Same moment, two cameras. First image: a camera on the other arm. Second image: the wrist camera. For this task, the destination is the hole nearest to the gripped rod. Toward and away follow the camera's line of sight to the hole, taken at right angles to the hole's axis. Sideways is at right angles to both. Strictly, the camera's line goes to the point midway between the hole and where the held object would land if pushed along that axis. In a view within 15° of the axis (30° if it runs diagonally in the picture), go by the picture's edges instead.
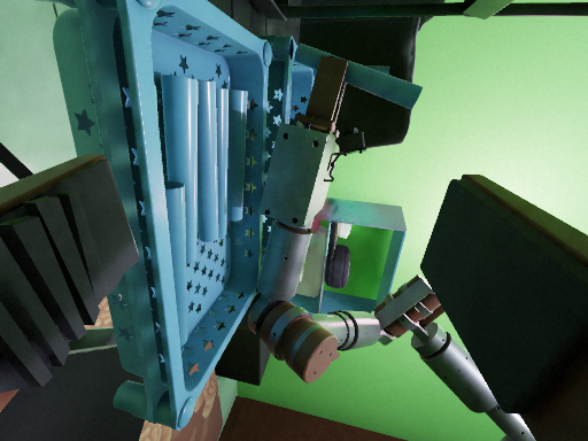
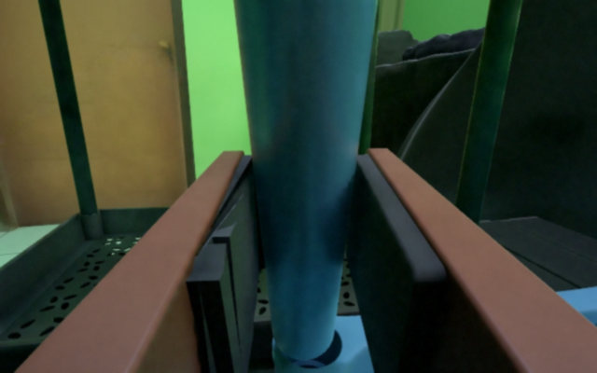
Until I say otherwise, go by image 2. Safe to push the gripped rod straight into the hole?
Not yet. Tilt the gripped rod's back end 17° away from the camera, pivoting on its leading end. Move the gripped rod 2.1 mm right and 4.0 mm away from the camera. Then guide it straight in.
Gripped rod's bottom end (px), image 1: x=297, y=52
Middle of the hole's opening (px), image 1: x=291, y=48
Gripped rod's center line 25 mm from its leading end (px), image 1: x=319, y=60
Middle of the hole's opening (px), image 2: x=310, y=340
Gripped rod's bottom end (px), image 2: x=303, y=331
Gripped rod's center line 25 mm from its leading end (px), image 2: x=303, y=271
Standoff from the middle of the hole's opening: 7.0 mm
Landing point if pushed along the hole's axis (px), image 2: x=302, y=350
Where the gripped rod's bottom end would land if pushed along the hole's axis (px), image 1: x=290, y=52
